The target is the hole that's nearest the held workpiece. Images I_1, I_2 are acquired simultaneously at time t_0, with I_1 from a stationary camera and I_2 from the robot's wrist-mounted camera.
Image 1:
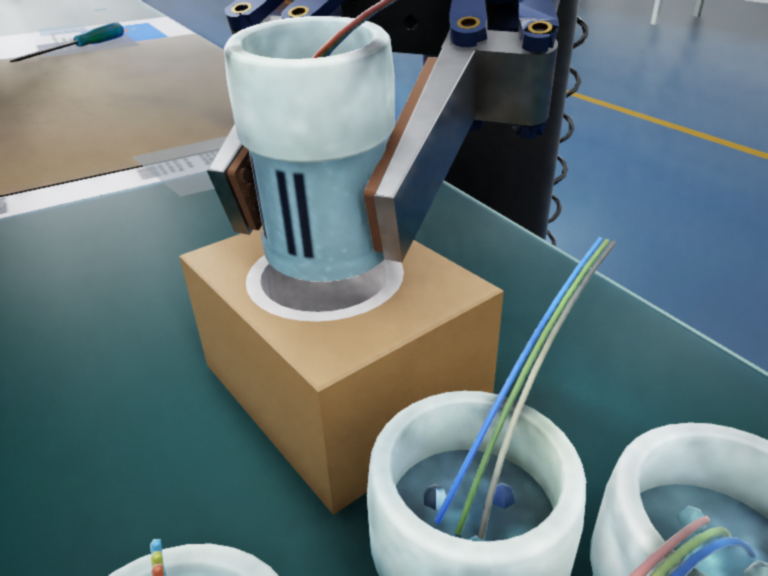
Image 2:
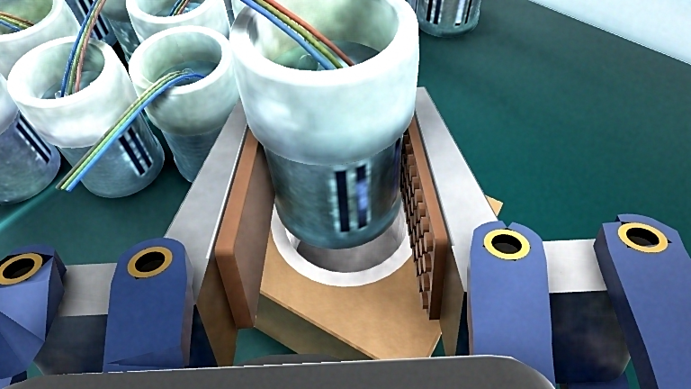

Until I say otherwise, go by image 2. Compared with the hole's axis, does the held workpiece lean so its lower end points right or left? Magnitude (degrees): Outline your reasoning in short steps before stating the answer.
Lower end at [338, 196]
50 mm back along its center line: [324, 33]
If it were straight, that would be at [330, 44]
The difference has a component of 6.6 px left
At about 5.4 px/mm, that's 6.6 / 5.4 = 1.2 mm
Its top leans asin(1.2 / 50) = 1° that way, so its lower end points right
Answer: Right, 1 degree
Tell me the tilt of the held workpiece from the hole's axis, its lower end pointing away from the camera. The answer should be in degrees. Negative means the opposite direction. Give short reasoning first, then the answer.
If it were straight, the held workpiece would be seen about 34° from end-on
It's seen about 38° from end-on
Its top leans 38 - 34 = 4° away from the camera, so its lower end points towards the camera
Answer: -4
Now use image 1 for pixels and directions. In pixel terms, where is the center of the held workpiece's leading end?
[328, 244]
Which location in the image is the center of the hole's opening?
[325, 273]
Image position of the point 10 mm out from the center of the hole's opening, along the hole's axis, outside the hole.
[322, 242]
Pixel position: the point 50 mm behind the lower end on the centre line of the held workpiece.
[308, 48]
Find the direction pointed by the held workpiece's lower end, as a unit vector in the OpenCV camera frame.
[0.03, 0.78, 0.62]
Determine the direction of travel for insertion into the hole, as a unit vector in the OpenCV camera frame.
[0.03, 0.83, 0.56]
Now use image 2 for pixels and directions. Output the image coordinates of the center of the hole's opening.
[346, 216]
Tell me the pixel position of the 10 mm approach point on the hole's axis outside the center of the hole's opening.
[345, 196]
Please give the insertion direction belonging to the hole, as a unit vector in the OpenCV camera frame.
[0.02, 0.56, 0.83]
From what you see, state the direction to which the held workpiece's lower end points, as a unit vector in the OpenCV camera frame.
[0.04, 0.62, 0.79]
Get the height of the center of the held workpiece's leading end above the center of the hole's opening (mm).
9.8 mm
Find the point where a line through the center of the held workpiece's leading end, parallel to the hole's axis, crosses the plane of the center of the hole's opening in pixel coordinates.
[339, 215]
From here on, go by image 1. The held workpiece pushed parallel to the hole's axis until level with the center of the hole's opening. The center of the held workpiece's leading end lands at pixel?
[331, 275]
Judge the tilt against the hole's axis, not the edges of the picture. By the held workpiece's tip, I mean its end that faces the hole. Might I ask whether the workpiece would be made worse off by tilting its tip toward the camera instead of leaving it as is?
No
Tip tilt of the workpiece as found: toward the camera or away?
As found, the tip is tilted 4° away from the camera.
